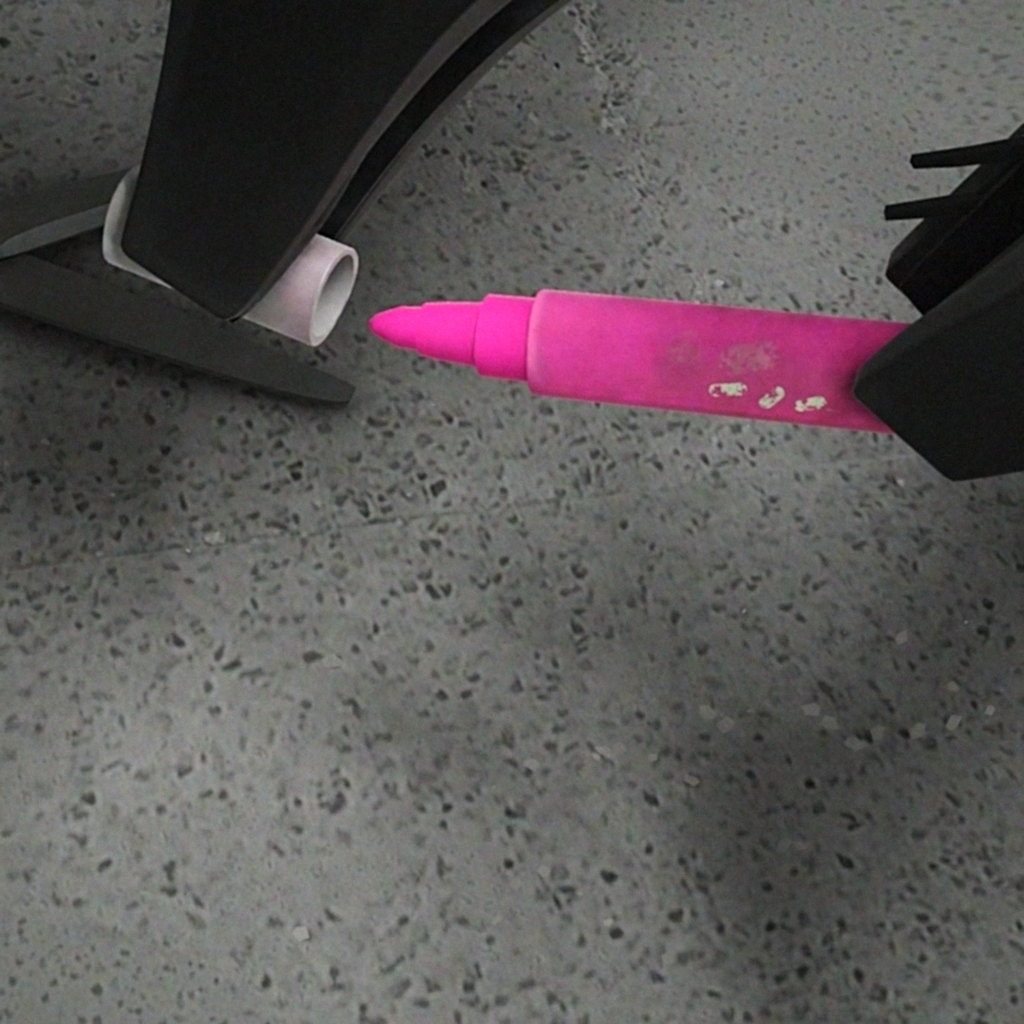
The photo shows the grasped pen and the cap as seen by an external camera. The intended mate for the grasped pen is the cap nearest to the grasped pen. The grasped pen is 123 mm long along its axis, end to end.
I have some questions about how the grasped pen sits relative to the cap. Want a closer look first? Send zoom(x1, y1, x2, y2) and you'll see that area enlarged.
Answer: zoom(230, 200, 540, 510)
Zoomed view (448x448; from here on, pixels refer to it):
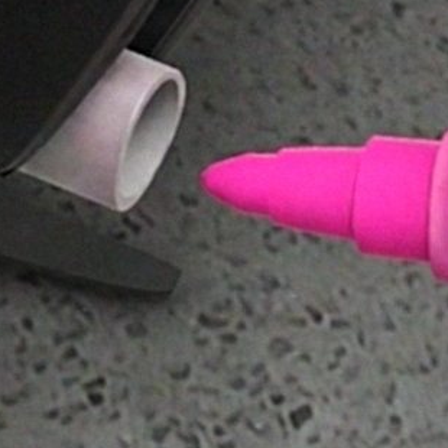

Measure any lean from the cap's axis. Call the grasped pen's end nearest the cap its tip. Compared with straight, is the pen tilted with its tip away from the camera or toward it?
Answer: It's tilted with its tip away from the camera.

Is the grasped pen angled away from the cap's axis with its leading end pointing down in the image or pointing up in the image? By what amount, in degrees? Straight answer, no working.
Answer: 16° down

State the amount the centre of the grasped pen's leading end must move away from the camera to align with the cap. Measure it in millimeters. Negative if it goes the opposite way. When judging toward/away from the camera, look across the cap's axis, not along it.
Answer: -1.5

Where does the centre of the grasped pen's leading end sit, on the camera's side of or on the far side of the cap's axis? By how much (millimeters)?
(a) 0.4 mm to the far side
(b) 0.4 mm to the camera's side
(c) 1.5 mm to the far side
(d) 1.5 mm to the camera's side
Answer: c

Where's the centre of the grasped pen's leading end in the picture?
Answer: (202, 179)

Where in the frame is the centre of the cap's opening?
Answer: (149, 137)

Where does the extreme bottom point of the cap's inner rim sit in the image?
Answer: (125, 197)

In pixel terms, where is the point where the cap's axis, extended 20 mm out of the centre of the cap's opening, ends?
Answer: (332, 212)

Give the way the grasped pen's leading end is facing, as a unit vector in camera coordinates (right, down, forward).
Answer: [-0.96, -0.11, 0.25]

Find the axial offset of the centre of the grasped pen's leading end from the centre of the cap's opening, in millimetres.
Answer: 6.1

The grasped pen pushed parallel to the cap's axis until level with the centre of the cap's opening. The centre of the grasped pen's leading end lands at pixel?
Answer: (147, 156)

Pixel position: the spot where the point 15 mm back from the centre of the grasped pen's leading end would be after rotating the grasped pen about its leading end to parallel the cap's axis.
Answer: (339, 235)

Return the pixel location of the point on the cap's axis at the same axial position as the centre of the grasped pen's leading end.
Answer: (205, 160)
